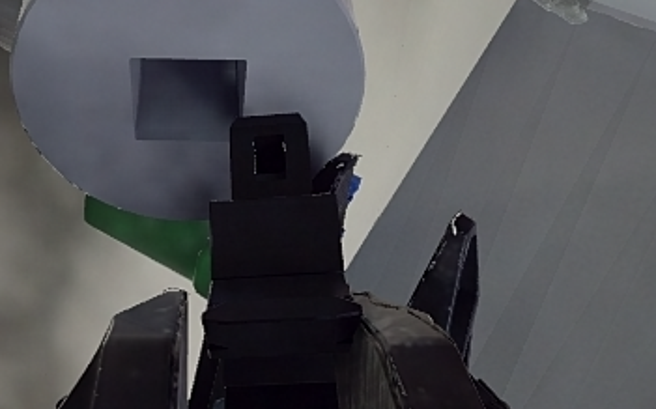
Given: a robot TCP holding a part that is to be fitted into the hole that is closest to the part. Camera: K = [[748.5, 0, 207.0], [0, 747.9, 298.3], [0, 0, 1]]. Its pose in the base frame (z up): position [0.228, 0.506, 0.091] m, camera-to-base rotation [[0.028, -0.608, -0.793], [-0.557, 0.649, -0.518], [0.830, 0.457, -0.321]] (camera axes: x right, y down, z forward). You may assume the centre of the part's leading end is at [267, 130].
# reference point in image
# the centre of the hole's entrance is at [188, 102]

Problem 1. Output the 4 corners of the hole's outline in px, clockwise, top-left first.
[129, 57], [247, 59], [241, 141], [134, 140]
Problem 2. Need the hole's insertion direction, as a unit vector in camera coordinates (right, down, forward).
[-0.01, -0.79, 0.61]
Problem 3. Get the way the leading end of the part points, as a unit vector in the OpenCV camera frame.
[-0.01, -0.90, 0.44]
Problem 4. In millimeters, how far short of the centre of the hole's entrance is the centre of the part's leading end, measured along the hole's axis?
10.0 mm
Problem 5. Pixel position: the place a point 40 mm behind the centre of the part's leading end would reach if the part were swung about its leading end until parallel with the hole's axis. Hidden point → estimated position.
[285, 333]
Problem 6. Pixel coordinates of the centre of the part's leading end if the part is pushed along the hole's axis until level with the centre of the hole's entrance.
[264, 91]
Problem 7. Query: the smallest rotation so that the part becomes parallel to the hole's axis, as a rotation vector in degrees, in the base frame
[-1, 6, -9]
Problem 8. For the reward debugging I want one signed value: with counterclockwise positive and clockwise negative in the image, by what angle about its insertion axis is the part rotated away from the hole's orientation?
7°
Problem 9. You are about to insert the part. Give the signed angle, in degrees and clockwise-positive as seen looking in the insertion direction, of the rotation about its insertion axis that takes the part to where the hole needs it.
+7°
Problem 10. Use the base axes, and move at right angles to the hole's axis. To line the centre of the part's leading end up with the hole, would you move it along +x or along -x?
-x
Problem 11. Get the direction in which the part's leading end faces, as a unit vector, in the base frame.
[0.20, -0.80, -0.56]
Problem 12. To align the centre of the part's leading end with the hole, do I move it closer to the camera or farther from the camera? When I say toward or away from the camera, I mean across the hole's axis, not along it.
Farther
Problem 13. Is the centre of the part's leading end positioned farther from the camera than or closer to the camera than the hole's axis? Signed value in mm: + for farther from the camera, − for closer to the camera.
-1.5
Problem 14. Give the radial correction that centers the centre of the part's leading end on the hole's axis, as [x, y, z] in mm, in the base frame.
[-2.5, 7.3, -10.7]
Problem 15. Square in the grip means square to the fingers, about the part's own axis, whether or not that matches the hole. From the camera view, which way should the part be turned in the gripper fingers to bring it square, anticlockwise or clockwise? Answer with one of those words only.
clockwise
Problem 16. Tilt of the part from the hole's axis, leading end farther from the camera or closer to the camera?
Closer
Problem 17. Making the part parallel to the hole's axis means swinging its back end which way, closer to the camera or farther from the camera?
Closer
